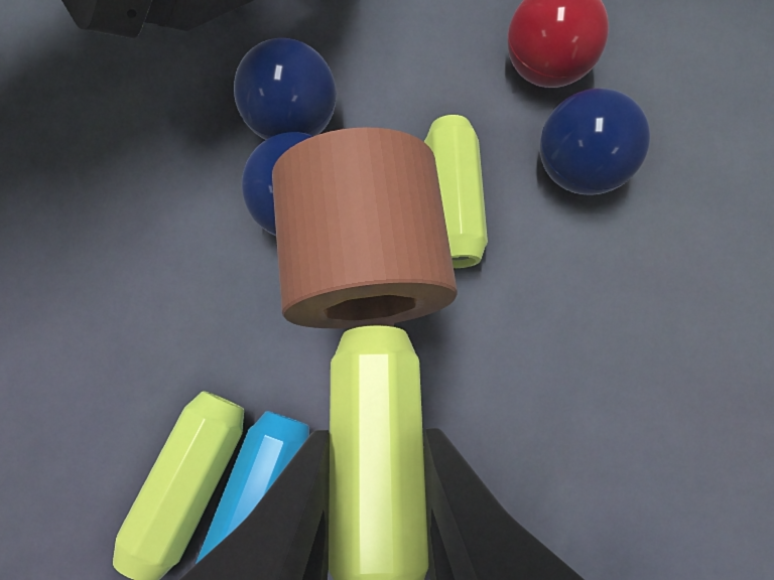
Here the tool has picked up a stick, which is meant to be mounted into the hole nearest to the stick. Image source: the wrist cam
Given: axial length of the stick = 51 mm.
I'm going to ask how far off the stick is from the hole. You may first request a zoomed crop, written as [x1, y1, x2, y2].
[100, 100, 580, 580]
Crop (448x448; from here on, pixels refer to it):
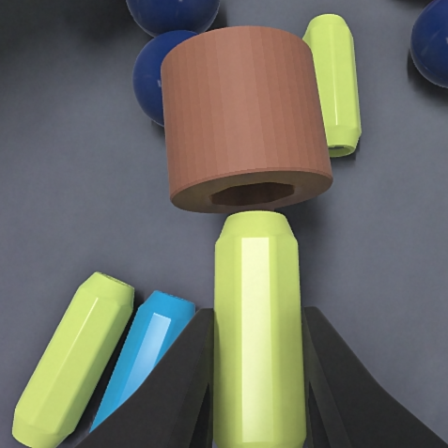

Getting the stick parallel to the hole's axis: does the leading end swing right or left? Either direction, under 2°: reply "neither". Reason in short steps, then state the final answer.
Leading end at (256, 217)
30 mm back along its center line: (258, 356)
If it were straight, that would be at (272, 354)
The difference has a component of 13.7 px left
At about 4.71 px/mm, that's 13.7 / 4.71 = 2.9 mm
Its rear end leans asin(2.9 / 30) = 6° that way, so its leading end points right
Answer: Left

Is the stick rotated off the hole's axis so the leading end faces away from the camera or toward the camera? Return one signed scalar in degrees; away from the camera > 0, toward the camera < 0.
4

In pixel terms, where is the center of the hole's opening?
(252, 195)

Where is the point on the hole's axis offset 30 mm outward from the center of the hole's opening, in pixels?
(268, 330)

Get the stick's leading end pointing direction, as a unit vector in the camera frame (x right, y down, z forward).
[-0.03, -0.94, 0.33]

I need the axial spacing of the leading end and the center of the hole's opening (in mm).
5.1 mm

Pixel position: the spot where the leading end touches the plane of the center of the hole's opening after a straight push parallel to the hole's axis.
(253, 196)

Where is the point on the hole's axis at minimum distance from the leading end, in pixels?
(255, 216)
